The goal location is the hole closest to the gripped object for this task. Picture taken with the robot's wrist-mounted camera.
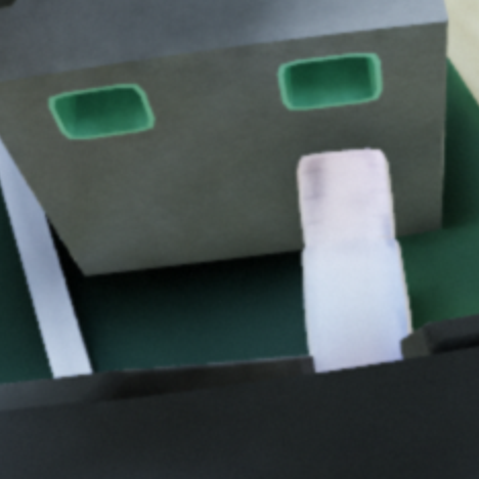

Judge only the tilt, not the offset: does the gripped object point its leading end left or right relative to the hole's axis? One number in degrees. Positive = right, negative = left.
1
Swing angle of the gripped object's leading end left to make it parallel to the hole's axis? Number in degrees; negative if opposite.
1
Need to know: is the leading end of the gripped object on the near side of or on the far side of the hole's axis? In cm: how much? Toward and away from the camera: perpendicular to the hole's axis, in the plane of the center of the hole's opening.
far side, 0.43 cm
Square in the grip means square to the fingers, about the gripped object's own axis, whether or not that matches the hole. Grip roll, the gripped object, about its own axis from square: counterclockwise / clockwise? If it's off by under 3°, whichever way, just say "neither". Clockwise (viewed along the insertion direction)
clockwise
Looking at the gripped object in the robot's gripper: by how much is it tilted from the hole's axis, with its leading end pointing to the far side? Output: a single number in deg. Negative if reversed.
6
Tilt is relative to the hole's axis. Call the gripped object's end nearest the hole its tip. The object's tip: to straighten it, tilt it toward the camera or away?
Toward, by 6°.
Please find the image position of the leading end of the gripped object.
(341,162)
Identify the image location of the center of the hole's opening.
(330,82)
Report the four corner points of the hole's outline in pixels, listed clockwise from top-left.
(281,65), (374,53), (377,98), (289,109)
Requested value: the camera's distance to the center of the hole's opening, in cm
15.8 cm
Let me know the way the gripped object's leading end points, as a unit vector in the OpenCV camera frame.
[-0.11, -0.77, 0.63]
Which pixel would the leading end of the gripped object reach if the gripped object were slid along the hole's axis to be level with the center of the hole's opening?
(333,97)
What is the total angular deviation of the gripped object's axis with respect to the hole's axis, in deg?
6°
